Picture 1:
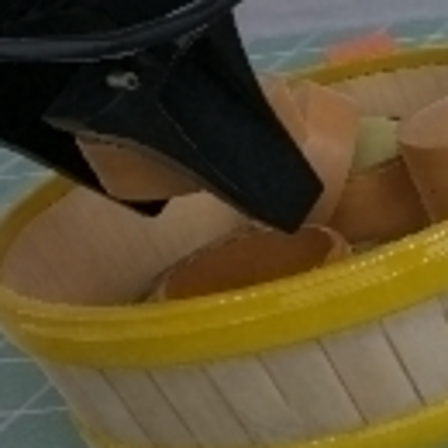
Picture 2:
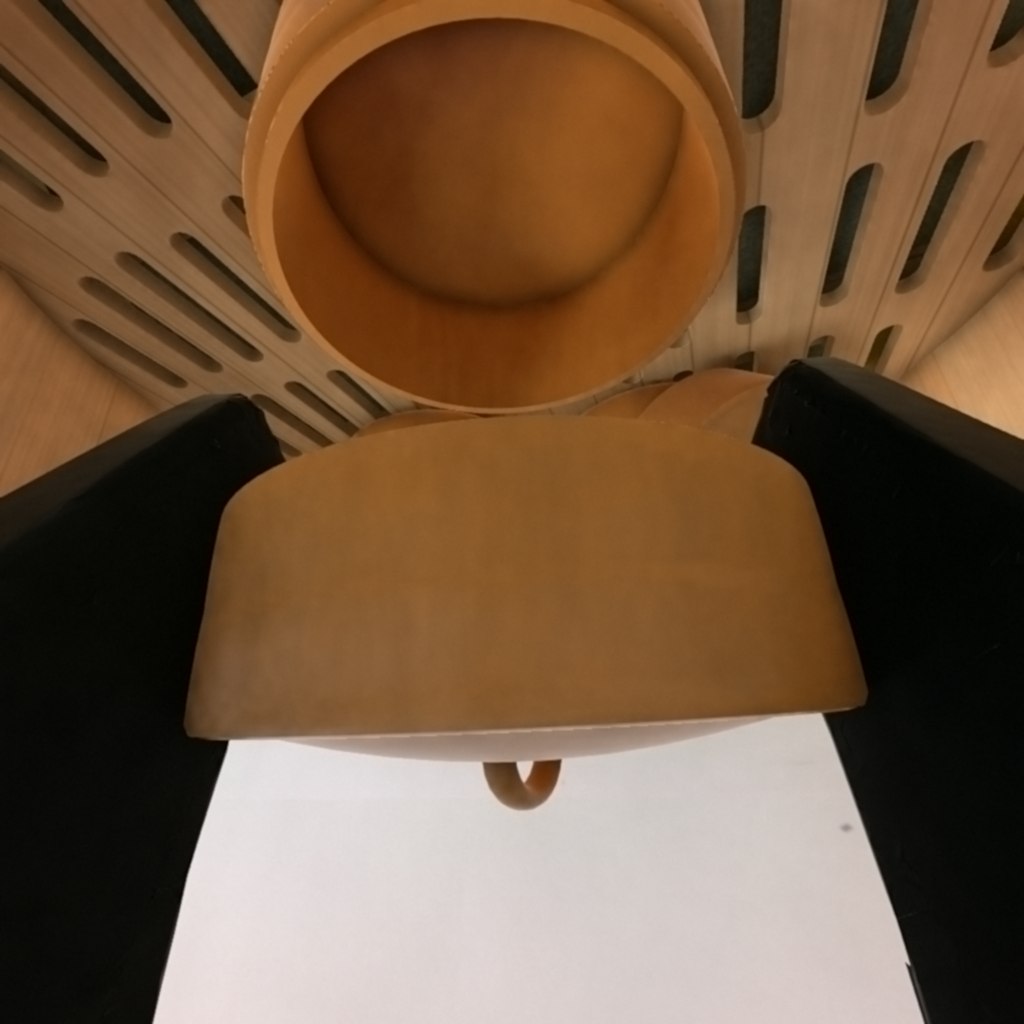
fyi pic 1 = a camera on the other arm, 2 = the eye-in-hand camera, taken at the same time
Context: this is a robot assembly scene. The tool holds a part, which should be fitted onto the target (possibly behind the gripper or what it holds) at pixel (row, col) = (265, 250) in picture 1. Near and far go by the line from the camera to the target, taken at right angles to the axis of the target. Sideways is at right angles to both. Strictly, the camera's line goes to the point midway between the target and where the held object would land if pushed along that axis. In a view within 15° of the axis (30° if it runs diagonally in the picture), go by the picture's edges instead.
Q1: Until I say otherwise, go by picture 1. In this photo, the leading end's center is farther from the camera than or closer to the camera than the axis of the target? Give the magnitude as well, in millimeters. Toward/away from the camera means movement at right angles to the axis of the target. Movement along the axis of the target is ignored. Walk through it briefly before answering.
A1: Picture 1: leading end at (210, 159), target at (250, 265)
Picture 2: leading end at (517, 555), target at (499, 288)
Let g be the gap along the axis, d the offset away from picture 1's camera, and s the offset to the right in picture 1
s ≈ 6.1 mm
In picture 1 it looks 34.1 mm out along the axis: 0.94 g + 0.35 d = 34.1
In picture 2 it looks 1.0 mm across the axis (right is positive): 0.89 d - 0.46 s = 1.0
Solving: g = 34.7 mm, d = 4.3 mm
=> farther, 4.3 mm
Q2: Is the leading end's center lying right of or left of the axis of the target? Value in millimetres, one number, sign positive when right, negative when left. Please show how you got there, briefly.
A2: Leading end at (210, 159), target at (250, 265)
Gap along the axis ≈ 34.8 mm
Pushed straight on, it lands at (266, 254)
Its miss has a component of 19.7 px right
Scale that way ≈ 3.21 px/mm
Offset = 19.7 / 3.21 = 6.1 mm
=> 6.1
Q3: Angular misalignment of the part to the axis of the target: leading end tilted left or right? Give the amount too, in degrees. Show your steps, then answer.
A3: Leading end at (210, 159)
10 mm back along its center line: (194, 129)
If it were straight, that would be at (193, 130)
The difference has a component of 0.8 px right
At about 3.45 px/mm, that's 0.8 / 3.45 = 0.2 mm
Its rear end leans asin(0.2 / 10) = 1° that way, so its leading end points left
=> left, 1°
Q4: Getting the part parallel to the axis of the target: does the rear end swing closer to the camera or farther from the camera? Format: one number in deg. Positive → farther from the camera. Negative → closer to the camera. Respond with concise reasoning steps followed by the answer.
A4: If it were straight, the part would be seen about 74° from end-on
It's seen about 75° from end-on
Its rear end leans 75 - 74 = 1° farther from the camera, so its leading end points closer to the camera
=> -1
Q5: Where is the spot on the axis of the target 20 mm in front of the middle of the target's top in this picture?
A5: (218, 211)
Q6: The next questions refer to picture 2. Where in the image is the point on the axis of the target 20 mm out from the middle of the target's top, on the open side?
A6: (503, 415)
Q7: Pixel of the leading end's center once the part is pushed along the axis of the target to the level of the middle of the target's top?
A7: (507, 328)
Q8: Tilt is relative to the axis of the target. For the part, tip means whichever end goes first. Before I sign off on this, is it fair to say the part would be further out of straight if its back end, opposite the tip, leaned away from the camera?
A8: Yes
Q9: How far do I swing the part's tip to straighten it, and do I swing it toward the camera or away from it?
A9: 2°, away from the camera
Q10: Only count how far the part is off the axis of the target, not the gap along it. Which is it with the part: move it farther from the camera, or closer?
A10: Move it closer to the camera, 7.4 mm.
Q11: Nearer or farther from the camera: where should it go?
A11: nearer
